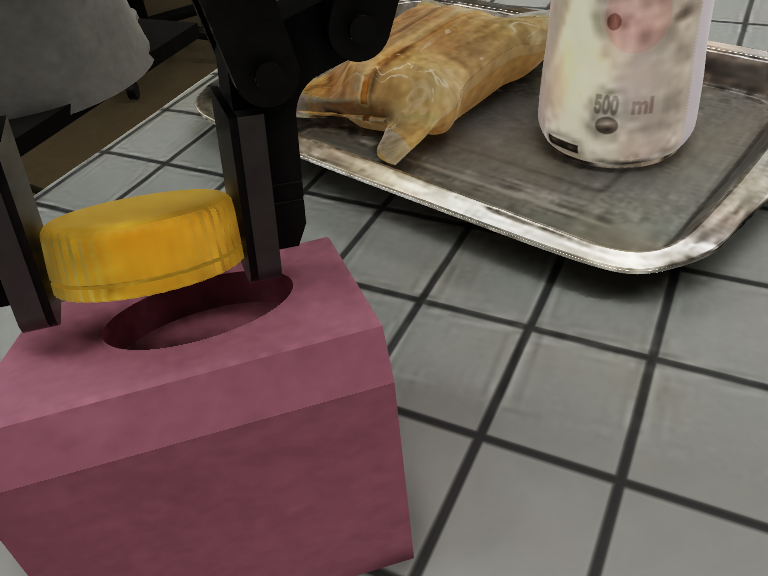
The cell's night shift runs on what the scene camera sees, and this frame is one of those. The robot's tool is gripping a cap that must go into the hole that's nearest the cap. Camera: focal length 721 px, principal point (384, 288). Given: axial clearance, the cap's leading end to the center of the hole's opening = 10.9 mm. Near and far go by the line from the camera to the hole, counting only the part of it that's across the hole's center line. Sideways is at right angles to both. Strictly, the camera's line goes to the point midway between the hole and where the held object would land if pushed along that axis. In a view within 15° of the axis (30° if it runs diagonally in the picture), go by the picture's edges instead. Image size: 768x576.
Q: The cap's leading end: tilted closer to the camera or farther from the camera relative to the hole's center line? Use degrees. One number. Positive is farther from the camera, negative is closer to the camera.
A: -1
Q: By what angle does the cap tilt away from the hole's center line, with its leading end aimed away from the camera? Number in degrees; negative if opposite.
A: -1
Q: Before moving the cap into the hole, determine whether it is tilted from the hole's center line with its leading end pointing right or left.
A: left
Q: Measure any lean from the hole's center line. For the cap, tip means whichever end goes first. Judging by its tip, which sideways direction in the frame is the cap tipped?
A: Left
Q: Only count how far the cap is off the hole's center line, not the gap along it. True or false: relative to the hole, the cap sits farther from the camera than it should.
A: False
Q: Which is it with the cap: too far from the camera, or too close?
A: Too close to the camera, 1.2 mm.
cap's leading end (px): (152, 271)
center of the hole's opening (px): (199, 305)
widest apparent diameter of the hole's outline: 199 px
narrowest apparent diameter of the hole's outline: 59 px
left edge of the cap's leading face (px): (53, 292)
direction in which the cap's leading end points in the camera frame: [0.13, 0.94, 0.30]
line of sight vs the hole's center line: 72°
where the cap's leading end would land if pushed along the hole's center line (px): (167, 317)
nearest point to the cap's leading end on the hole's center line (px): (185, 260)
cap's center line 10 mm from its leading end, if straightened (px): (138, 226)
